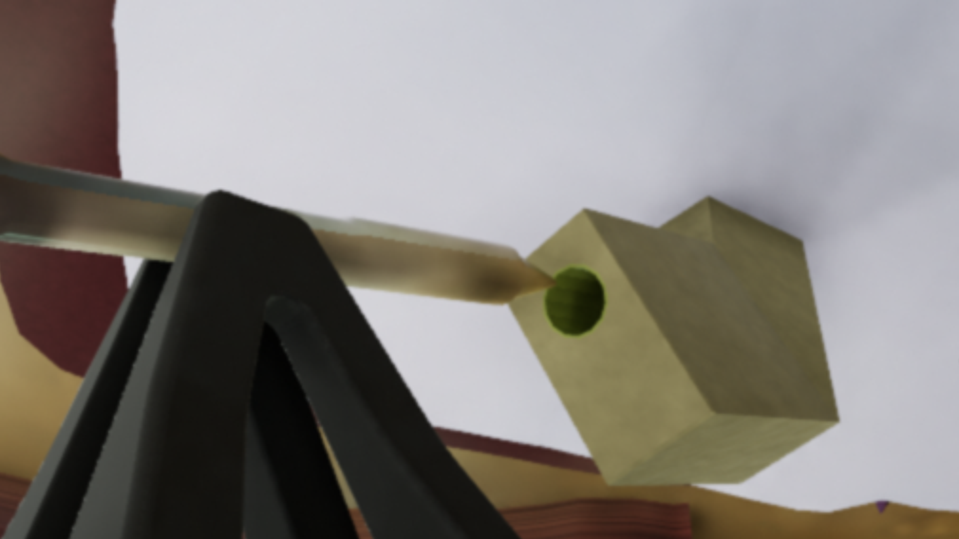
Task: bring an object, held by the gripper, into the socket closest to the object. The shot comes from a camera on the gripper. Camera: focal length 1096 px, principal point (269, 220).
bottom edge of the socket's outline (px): (568, 335)
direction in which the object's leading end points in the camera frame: [0.79, 0.13, 0.60]
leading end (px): (554, 282)
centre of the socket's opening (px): (574, 301)
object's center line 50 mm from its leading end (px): (317, 247)
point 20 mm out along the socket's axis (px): (497, 287)
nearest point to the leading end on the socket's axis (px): (571, 300)
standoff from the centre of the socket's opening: 0.8 mm
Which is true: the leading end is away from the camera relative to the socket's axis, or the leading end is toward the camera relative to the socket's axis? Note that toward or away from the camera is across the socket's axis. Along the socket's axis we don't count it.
away
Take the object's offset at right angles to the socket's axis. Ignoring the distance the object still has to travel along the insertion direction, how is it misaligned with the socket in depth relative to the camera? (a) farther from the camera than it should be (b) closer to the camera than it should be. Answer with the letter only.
a
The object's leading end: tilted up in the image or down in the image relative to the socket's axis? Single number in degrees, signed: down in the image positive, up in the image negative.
-1
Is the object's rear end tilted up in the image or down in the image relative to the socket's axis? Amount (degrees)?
down, 1 degree
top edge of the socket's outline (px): (580, 267)
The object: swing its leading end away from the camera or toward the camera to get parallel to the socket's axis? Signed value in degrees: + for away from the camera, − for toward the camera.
3
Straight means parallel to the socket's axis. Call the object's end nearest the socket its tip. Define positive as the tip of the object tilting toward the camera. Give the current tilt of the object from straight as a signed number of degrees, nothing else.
3
